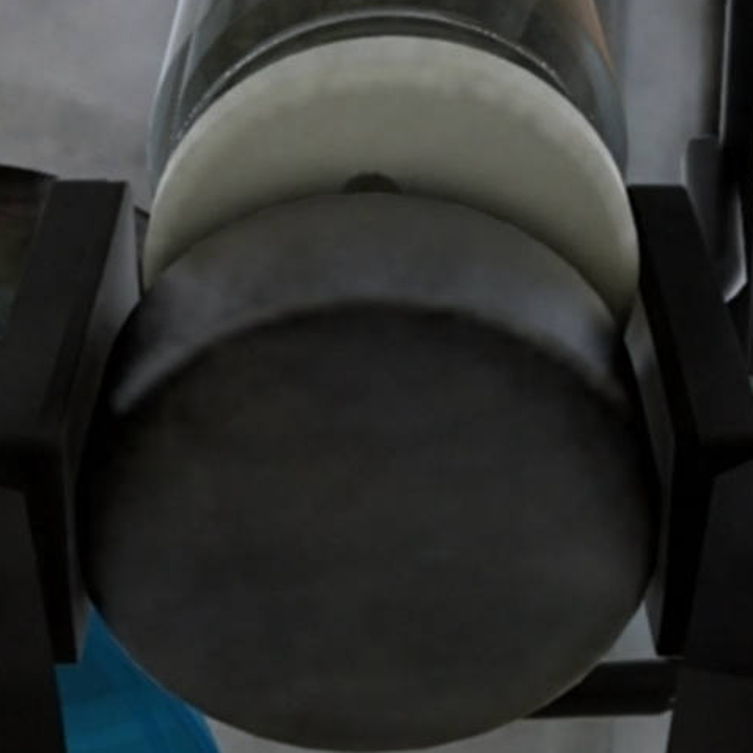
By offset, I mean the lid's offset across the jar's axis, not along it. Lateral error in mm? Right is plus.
-2 mm

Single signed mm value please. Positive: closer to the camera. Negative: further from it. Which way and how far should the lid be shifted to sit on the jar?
12

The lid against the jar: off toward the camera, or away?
away
